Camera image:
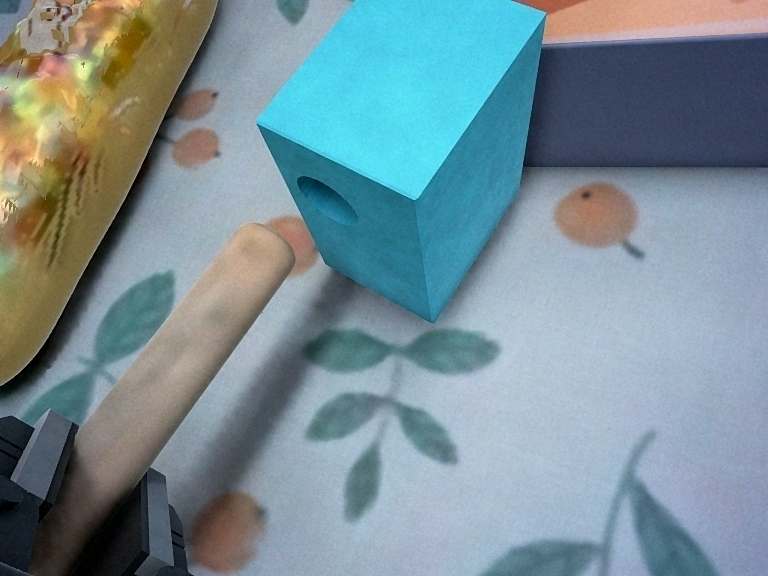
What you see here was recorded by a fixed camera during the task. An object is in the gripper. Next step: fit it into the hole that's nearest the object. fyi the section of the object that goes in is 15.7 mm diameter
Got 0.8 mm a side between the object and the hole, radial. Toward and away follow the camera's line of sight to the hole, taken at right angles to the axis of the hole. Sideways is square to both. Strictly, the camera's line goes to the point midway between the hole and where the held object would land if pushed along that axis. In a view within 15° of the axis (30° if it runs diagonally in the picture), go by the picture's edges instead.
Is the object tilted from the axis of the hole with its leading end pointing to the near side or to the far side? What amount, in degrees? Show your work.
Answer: If it were straight, the object would be seen about 76° from end-on
It's seen about 72° from end-on
Its tail end leans 76 - 72 = 4° to the near side, so its leading end points to the far side
So: 4 degrees to the far side

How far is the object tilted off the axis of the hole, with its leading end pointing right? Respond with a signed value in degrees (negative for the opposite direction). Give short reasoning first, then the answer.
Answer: Leading end at [276, 234]
50 mm back along its center line: [139, 416]
If it were straight, that would be at [138, 414]
The difference has a component of 1.8 px right
At about 4.83 px/mm, that's 1.8 / 4.83 = 0.4 mm
Its tail end leans asin(0.4 / 50) = 0° that way
So: 0

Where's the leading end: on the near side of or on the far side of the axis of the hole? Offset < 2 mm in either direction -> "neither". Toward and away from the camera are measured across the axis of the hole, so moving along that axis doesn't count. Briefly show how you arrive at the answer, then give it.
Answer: Leading end at [276, 234], hole at [327, 202]
Gap along the axis ≈ 12.0 mm
Pushed straight in, it lands at [305, 196]
Its miss has a component of 9.4 px to the far side
Scale that way ≈ 1.36 px/mm
Offset = 9.4 / 1.36 = 6.9 mm
So: Far side

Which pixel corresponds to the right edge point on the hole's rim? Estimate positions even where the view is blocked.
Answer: [357, 225]

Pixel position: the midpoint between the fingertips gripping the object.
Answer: [73, 493]

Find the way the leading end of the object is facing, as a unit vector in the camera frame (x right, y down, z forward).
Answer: [0.51, -0.79, 0.33]

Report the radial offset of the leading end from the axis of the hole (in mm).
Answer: 8.5
